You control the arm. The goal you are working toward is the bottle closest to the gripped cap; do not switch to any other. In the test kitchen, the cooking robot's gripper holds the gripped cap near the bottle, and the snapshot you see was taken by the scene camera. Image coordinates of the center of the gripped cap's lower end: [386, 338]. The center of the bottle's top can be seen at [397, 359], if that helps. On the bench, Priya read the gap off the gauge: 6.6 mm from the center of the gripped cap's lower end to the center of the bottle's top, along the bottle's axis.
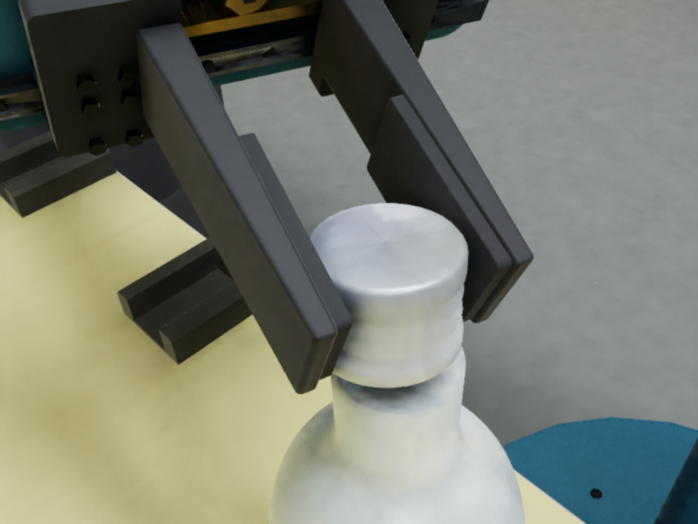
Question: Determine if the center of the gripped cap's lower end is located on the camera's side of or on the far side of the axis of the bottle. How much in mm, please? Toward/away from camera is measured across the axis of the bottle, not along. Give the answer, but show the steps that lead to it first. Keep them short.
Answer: Bottom at [386, 338], bottle at [397, 359]
Gap along the axis ≈ 6.6 mm
Pushed straight on, it lands at [386, 361]
Its miss has a component of 1.7 px towards the camera
Scale that way ≈ 3.91 px/mm
Offset = 1.7 / 3.91 = 0.4 mm
Final answer: 0.4 mm to the camera's side

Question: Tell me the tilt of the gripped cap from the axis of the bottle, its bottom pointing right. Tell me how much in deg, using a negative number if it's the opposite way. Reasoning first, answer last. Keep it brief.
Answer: Bottom at [386, 338]
20 mm back along its center line: [385, 252]
If it were straight, that would be at [386, 262]
The difference has a component of 0.7 px left
At about 5.7 px/mm, that's 0.7 / 5.7 = 0.1 mm
Its rear end leans asin(0.1 / 20) = 0° that way
Final answer: 0

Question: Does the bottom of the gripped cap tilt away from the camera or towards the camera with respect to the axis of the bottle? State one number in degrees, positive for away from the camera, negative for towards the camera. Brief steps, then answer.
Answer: If it were straight, the gripped cap would be seen about 41° from end-on
It's seen about 50° from end-on
Its rear end leans 50 - 41 = 9° away from the camera, so its bottom points towards the camera
Final answer: -9
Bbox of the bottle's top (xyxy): [329, 310, 465, 415]
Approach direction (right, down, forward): [0.04, 0.74, 0.68]
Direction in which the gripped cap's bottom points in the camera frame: [0.04, 0.83, 0.56]
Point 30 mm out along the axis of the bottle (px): [398, 246]
